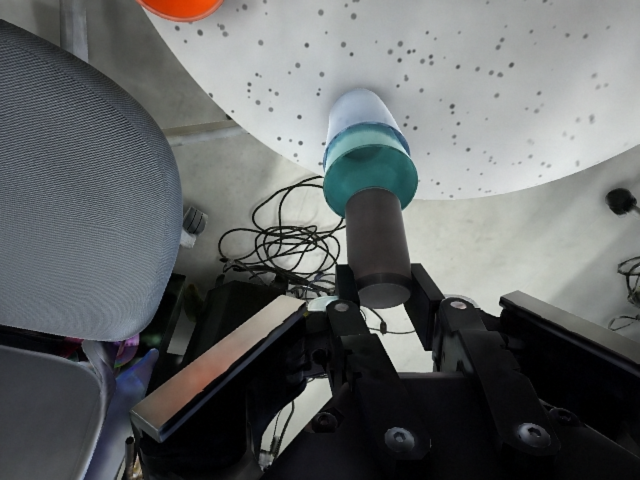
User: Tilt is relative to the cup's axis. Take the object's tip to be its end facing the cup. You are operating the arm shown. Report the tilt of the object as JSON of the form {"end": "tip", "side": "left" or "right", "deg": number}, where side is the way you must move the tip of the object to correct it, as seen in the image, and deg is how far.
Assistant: {"end": "tip", "side": "left", "deg": 3.5}
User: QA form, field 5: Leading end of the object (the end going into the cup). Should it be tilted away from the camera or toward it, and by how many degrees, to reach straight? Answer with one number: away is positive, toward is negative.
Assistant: 12.3°
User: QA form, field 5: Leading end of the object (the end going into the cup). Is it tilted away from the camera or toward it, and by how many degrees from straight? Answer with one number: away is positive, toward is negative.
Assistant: -12.3°
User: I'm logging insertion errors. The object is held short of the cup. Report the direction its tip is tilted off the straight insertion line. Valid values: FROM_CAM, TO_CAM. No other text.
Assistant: TO_CAM
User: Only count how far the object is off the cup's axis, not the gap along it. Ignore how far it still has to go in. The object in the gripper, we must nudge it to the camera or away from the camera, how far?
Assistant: To the camera, 6.4 mm.
